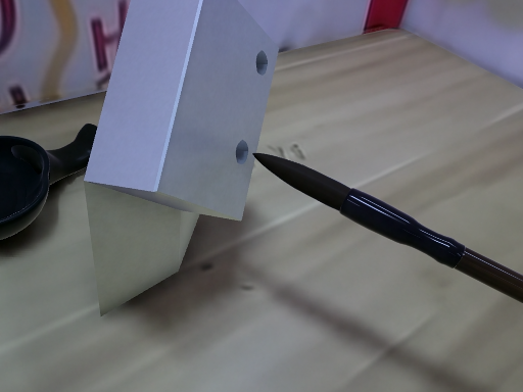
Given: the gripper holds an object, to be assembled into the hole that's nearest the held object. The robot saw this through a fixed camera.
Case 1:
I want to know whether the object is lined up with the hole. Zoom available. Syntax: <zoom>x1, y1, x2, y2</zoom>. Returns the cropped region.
<zoom>210, 100, 320, 210</zoom>
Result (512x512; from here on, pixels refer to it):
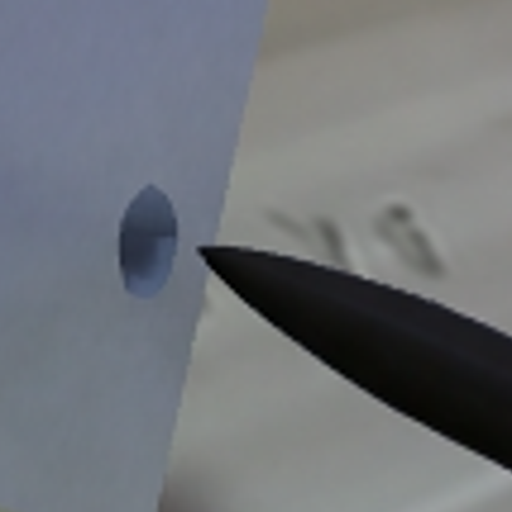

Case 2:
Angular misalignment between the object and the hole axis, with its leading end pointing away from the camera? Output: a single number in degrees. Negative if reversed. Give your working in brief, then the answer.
If it were straight, the object would be seen about 61° from end-on
It's seen about 74° from end-on
Its rear end leans 74 - 61 = 13° away from the camera, so its leading end points towards the camera
So: -13

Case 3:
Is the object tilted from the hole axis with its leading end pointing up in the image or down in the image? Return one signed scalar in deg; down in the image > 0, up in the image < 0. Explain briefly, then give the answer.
Leading end at [199, 248]
20 mm back along its center line: [440, 369]
If it were straight, that would be at [450, 273]
The difference has a component of 97.5 px down in the image
At about 14.17 px/mm, that's 97.5 / 14.17 = 6.9 mm
Its rear end leans asin(6.9 / 20) = 20° that way, so its leading end points up in the image
So: -20

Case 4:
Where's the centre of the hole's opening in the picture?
[148, 242]

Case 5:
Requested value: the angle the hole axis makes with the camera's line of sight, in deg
59

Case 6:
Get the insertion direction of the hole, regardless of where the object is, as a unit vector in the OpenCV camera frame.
[-0.87, -0.13, 0.47]

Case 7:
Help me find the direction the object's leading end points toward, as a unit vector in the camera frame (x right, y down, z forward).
[-0.86, -0.45, 0.23]

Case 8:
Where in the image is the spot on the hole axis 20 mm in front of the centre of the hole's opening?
[392, 266]

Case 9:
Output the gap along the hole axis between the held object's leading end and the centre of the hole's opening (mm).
4.6

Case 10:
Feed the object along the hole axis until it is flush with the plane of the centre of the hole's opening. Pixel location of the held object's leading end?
[144, 243]
